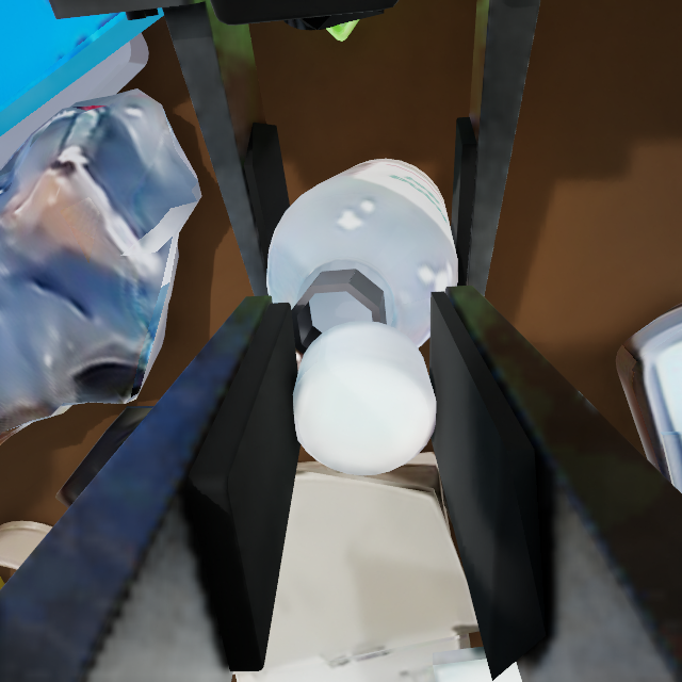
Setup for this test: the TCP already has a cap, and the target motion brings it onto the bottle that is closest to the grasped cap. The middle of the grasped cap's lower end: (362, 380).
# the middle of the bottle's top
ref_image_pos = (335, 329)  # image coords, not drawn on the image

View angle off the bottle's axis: 25°
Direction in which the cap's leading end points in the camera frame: [0.03, -0.39, 0.92]
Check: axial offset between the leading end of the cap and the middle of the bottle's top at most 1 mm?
No
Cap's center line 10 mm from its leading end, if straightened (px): (354, 412)
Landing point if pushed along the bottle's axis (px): (365, 367)
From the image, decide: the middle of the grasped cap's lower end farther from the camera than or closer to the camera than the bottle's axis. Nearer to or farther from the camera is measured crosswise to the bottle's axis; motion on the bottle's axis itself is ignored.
Farther
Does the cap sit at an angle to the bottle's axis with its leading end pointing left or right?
Left
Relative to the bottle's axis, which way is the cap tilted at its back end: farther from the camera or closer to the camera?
Closer
